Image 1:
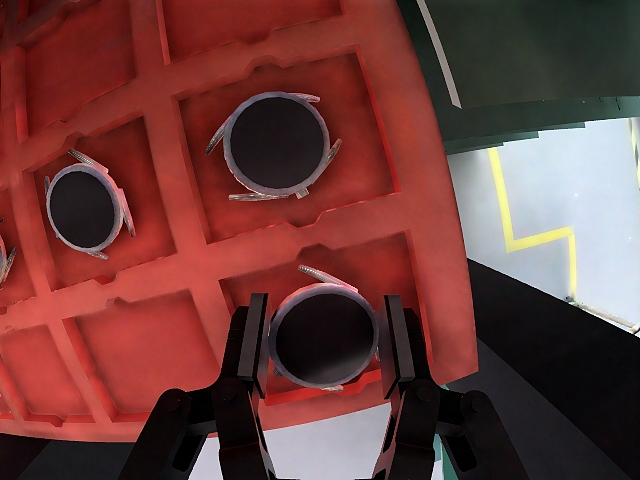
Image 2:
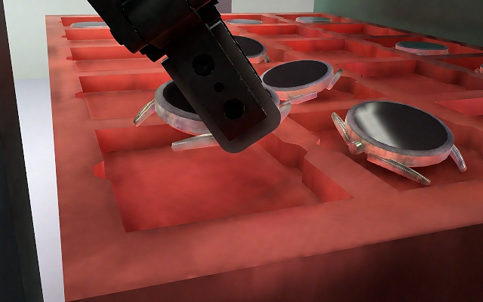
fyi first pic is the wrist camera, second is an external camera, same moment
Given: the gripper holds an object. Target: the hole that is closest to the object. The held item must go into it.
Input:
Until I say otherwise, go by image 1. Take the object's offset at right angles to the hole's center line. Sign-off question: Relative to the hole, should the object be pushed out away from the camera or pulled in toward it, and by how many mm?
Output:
Out away from the camera, 5.1 mm

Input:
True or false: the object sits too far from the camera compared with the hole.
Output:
False

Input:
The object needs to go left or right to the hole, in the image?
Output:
Right

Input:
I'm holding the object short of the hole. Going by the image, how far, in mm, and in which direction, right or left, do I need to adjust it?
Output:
5.6 mm, right

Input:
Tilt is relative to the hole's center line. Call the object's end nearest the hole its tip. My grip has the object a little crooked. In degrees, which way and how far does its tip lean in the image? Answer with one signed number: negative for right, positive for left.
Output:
8°

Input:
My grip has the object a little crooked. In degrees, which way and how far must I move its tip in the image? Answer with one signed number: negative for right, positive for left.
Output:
-8°
